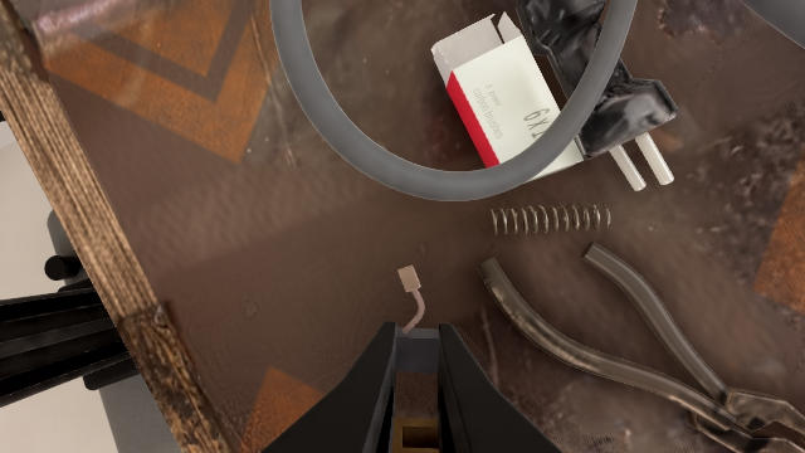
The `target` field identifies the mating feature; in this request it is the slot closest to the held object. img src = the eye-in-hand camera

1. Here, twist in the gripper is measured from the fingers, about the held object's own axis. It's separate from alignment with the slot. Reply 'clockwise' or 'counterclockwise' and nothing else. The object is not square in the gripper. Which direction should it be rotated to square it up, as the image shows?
counterclockwise
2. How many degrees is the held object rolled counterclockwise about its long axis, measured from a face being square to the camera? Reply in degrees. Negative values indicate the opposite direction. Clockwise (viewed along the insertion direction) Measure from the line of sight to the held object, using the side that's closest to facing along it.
-6.4
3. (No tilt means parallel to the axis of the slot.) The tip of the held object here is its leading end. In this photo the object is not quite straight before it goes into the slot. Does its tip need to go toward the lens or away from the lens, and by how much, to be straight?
Away from the lens, 3.9°
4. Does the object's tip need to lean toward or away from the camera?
It needs to lean away from the camera.
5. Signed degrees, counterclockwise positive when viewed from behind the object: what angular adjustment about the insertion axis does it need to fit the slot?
+4.7
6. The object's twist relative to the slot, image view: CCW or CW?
CW
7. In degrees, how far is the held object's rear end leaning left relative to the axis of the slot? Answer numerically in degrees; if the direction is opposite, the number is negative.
+1.0
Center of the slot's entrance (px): x=428, y=437
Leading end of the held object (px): x=417, y=367
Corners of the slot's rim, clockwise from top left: x=402, y=426, x=454, y=428, x=456, y=449, x=400, y=447
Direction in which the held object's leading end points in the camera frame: [0.02, 0.96, 0.29]
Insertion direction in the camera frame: [0.01, 0.94, 0.35]
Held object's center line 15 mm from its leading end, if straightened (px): x=417, y=317
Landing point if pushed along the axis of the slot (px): x=416, y=442
